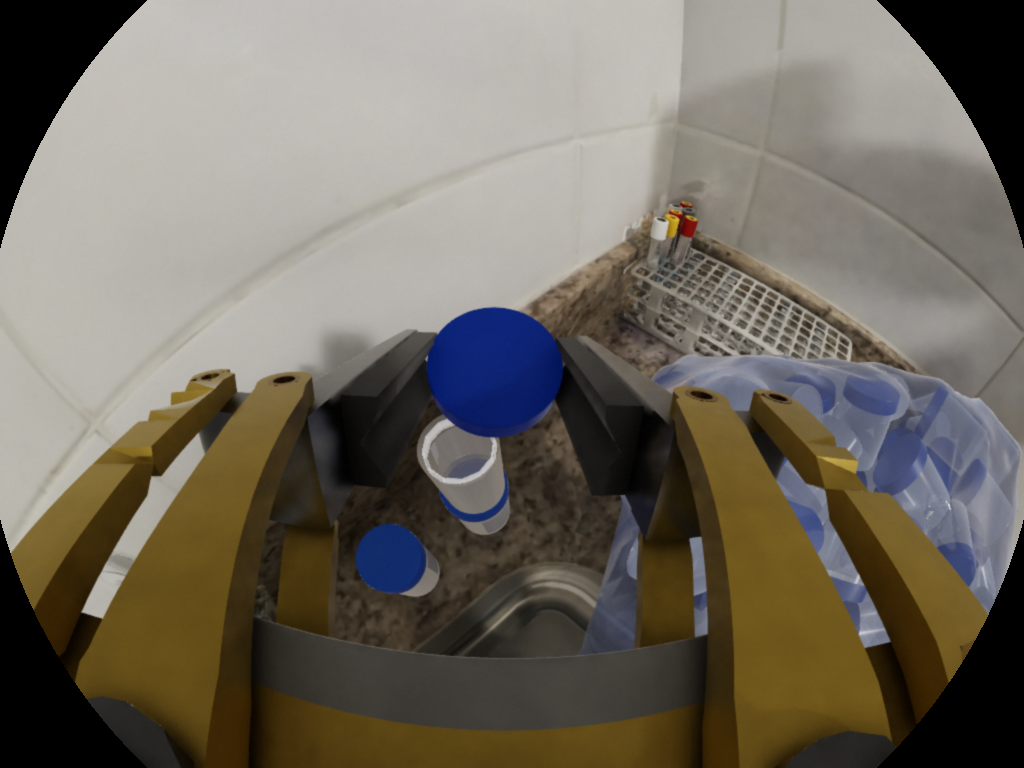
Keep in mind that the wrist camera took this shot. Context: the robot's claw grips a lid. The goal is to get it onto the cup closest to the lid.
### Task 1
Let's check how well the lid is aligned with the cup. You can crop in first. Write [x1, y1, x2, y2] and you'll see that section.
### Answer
[390, 290, 690, 590]
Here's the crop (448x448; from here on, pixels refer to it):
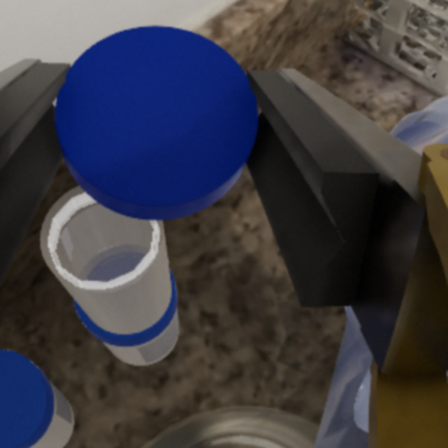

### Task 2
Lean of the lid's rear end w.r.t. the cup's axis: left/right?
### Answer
Right

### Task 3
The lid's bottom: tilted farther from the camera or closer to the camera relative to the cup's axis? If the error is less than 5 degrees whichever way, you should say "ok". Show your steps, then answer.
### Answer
Bottom at (155, 127)
10 mm back along its center line: (157, 107)
If it were straight, that would be at (150, 99)
The difference has a component of 8.6 px closer to the camera
At about 3.34 px/mm, that's 8.6 / 3.34 = 2.6 mm
Its rear end leans asin(2.6 / 10) = 15° that way, so its bottom points farther from the camera
Answer: Farther

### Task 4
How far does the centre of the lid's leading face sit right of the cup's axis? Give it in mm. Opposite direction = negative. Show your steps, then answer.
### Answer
Bottom at (155, 127), cup at (101, 234)
Gap along the axis ≈ 65.5 mm
Pushed straight on, it lands at (178, 252)
Its miss has a component of 67.7 px right
Scale that way ≈ 2.92 px/mm
Offset = 67.7 / 2.92 = 23.2 mm
Answer: 23.2

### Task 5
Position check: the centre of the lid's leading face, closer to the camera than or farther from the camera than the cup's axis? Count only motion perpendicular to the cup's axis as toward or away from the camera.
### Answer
Closer

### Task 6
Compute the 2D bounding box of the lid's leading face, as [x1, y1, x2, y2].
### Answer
[60, 48, 250, 219]

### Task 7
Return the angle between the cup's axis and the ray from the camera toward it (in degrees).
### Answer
31 degrees

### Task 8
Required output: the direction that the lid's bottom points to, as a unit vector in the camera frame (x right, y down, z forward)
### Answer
[-0.07, 0.43, 0.90]
